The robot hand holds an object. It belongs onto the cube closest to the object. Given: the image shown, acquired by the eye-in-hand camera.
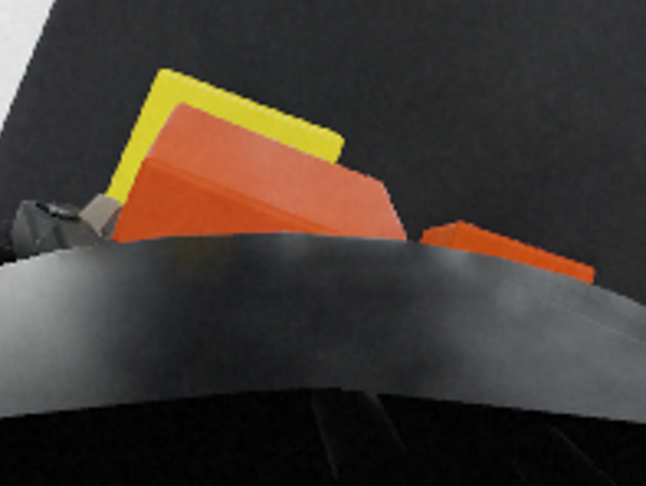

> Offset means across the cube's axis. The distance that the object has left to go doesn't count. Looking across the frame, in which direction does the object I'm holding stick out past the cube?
To the right.
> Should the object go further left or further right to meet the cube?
left
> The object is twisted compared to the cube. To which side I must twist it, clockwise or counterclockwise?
Counterclockwise
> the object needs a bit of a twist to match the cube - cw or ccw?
ccw
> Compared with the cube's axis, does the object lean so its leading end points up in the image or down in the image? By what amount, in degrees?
Can't tell exactly from this view: probably between 36° up and 3° down. A closer look or another angle would help.
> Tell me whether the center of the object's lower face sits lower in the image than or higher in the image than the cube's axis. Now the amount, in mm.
Lower, 11 mm
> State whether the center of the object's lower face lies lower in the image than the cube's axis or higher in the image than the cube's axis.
Lower
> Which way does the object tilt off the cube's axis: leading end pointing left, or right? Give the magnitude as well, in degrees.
Can't tell exactly from this view: somewhere between 3° left and 37° right. I'd look again from closer, or from another side.
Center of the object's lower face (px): (239, 238)
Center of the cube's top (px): (215, 193)
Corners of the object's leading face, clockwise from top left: (178, 98), (385, 181), (296, 363), (100, 287)
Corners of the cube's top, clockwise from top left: (159, 64), (346, 134), (273, 325), (82, 248)
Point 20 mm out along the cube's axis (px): (211, 185)
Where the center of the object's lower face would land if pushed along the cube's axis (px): (240, 240)
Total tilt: 23°
